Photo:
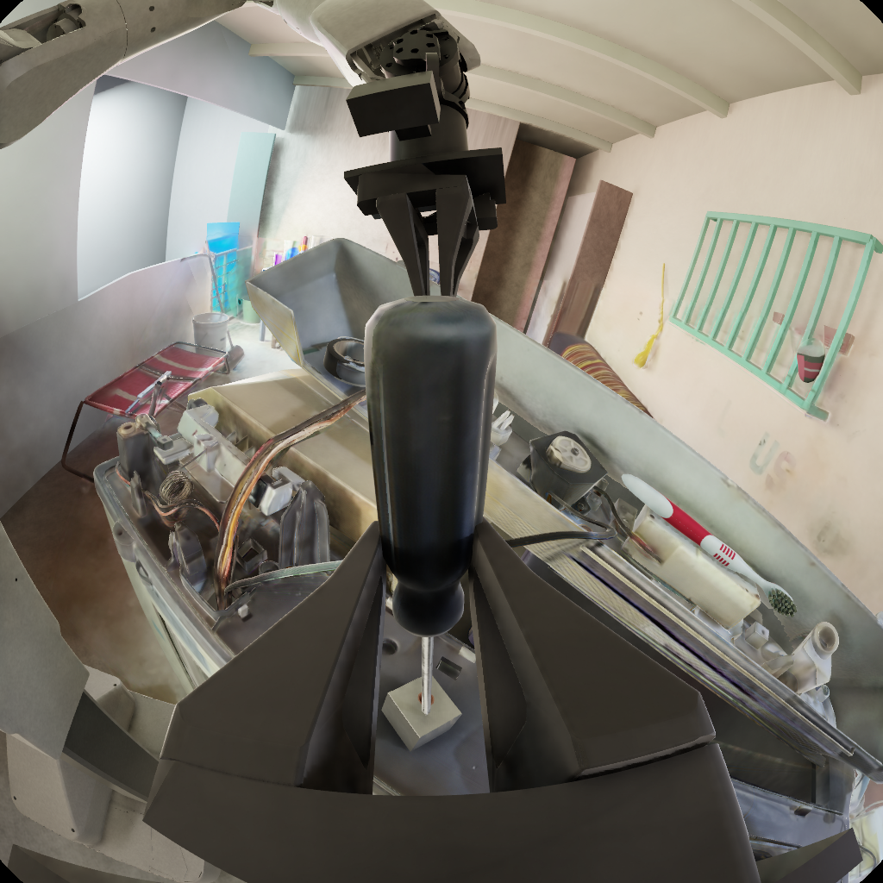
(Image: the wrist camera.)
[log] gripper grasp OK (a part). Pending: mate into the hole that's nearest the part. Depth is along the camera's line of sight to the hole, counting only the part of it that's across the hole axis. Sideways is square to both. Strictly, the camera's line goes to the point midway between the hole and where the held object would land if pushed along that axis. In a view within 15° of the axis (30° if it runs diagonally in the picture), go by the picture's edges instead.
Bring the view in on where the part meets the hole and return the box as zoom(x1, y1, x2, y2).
zoom(390, 670, 490, 770)
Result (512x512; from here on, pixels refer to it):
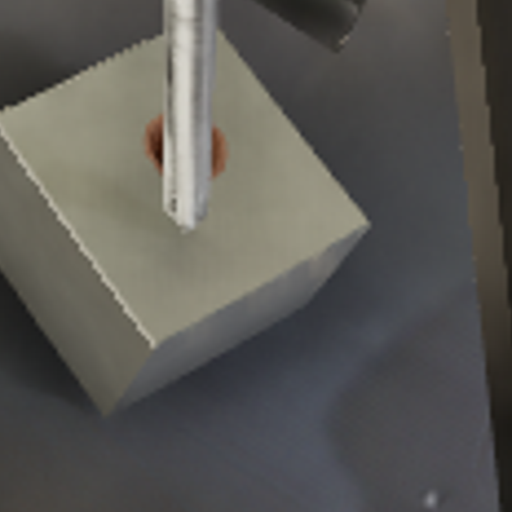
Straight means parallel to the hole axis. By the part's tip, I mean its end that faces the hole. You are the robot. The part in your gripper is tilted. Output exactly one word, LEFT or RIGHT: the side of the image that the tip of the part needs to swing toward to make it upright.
LEFT
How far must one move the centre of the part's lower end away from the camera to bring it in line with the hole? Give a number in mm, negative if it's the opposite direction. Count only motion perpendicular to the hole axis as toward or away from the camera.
8.2
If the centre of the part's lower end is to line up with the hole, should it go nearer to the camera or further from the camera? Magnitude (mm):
8.2 mm further
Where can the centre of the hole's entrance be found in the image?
[185, 146]
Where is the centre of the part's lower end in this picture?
[186, 228]
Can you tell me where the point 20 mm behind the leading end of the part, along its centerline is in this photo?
[184, 144]
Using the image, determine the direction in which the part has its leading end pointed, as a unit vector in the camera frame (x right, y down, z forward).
[-0.02, 0.86, 0.50]
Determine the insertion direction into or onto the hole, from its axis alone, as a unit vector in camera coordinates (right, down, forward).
[-0.24, 0.83, 0.50]
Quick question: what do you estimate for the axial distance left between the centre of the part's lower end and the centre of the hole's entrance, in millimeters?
0.7
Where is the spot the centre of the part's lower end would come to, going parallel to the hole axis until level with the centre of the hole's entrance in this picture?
[184, 230]
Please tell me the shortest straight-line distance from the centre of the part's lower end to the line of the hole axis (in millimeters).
9.1
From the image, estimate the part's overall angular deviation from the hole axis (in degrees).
12
